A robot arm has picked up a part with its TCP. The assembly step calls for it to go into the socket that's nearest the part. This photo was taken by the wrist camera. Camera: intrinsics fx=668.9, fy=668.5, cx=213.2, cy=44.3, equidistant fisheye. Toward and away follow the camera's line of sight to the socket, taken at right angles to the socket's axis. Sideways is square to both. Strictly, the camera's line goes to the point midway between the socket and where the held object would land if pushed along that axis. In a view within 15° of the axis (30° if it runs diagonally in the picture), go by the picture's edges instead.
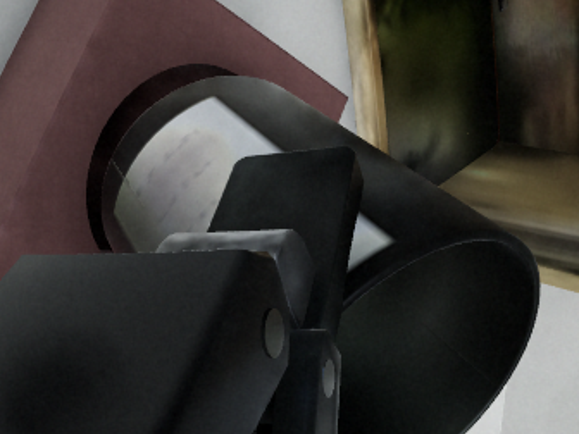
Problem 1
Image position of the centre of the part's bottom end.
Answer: x=213, y=185
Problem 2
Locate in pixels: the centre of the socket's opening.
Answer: x=192, y=181
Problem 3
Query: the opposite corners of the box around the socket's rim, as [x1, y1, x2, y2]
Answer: [86, 63, 279, 292]
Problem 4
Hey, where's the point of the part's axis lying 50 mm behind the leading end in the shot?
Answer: x=311, y=291
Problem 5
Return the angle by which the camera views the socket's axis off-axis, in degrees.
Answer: 38°
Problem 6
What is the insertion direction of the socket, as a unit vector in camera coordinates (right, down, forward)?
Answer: [-0.60, -0.05, 0.80]
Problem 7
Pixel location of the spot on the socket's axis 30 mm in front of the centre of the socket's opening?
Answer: x=264, y=207
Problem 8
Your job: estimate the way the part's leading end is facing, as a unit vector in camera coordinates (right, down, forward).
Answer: [-0.40, -0.27, 0.88]
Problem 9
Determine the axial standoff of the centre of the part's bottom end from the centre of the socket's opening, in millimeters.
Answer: 10.2 mm
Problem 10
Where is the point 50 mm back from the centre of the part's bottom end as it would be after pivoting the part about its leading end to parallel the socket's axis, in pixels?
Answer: x=358, y=235
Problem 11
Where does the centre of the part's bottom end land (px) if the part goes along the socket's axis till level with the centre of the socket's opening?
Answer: x=191, y=177
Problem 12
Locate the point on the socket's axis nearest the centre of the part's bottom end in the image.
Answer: x=214, y=189
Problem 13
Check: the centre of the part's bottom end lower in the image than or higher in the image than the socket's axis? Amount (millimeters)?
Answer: higher, 1.0 mm
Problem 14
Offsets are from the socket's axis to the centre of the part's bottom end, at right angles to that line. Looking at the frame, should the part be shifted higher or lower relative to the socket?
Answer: Lower
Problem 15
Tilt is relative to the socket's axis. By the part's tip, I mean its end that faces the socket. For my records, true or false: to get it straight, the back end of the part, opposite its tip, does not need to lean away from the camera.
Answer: False
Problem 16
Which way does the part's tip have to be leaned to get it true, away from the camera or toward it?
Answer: Toward
